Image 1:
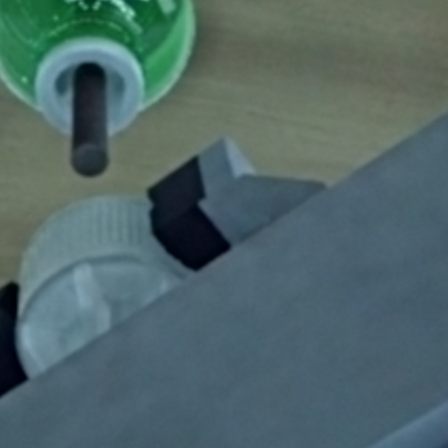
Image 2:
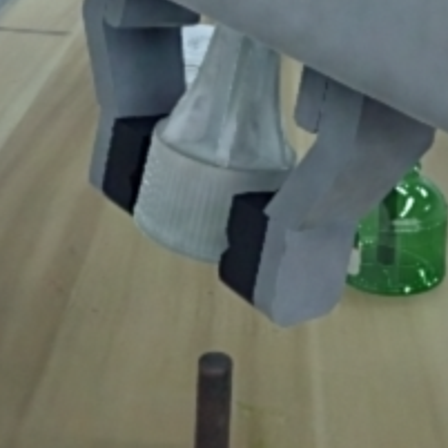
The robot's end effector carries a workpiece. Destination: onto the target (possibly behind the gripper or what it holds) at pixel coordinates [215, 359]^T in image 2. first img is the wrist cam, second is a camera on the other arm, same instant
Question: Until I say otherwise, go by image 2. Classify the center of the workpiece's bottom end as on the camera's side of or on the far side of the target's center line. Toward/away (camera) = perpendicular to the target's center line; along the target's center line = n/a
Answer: Camera's side

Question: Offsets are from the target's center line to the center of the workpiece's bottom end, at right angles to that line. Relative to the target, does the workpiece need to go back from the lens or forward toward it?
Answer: Back from the lens, 3.9 mm.

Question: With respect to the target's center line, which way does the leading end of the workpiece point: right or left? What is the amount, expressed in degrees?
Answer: Left, 9.0°
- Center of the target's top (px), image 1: [90, 162]
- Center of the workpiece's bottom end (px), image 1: [113, 276]
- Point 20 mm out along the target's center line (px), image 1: [89, 232]
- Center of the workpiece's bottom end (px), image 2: [208, 229]
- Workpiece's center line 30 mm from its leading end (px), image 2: [240, 75]
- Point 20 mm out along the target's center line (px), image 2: [220, 259]
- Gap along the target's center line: 27.5 mm
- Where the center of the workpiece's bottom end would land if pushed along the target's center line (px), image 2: [201, 370]
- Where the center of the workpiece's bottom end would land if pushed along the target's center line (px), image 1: [110, 176]
